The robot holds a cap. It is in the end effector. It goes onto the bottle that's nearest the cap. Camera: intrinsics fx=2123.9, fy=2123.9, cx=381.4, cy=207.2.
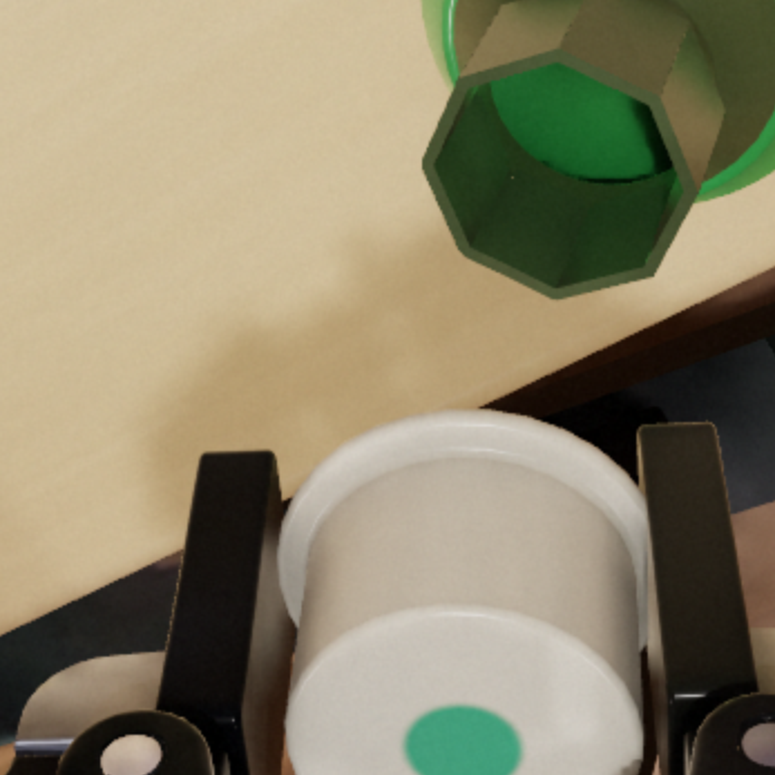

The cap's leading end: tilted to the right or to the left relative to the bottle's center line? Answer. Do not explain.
left
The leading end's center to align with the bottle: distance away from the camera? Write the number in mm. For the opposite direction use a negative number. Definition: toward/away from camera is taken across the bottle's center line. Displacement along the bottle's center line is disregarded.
-18.6
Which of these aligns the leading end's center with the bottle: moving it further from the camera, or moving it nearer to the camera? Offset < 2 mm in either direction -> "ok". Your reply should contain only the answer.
nearer
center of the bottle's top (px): (557, 178)
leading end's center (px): (472, 562)
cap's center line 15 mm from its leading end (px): (465, 677)
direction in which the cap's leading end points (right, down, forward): [0.07, -0.52, 0.85]
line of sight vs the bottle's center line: 30 degrees
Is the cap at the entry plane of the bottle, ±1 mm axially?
no
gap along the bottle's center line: 39.5 mm
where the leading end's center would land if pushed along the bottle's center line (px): (560, 342)
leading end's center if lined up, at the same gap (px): (464, 380)
